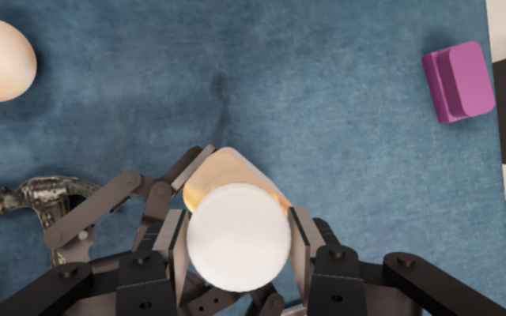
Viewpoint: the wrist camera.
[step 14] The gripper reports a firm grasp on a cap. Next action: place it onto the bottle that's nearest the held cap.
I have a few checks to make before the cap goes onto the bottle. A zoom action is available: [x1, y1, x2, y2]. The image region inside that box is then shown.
[150, 150, 310, 310]
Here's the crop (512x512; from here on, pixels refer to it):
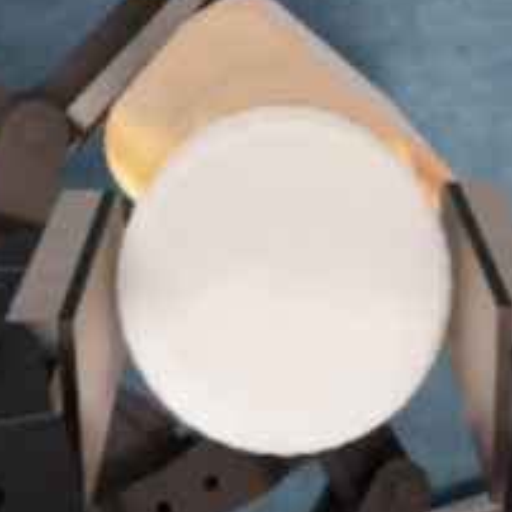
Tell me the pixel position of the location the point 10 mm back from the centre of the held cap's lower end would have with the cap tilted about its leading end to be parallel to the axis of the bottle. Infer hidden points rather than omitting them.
x=285, y=280
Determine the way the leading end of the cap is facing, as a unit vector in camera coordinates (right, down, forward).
[-0.04, -0.02, 1.00]
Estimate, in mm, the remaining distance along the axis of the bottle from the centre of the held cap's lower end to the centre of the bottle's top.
Can't tell exactly when looking along the axis: probably 6 to 25 mm. A look from the side would help.
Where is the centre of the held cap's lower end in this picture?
x=284, y=261
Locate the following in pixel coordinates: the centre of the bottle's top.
x=287, y=216
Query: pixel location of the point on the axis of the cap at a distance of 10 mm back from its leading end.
x=285, y=278
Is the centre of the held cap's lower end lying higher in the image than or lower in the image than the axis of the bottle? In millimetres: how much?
2.0 mm lower
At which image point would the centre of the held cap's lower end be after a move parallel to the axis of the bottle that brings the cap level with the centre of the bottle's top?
x=283, y=230
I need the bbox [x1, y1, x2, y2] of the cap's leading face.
[127, 105, 437, 416]
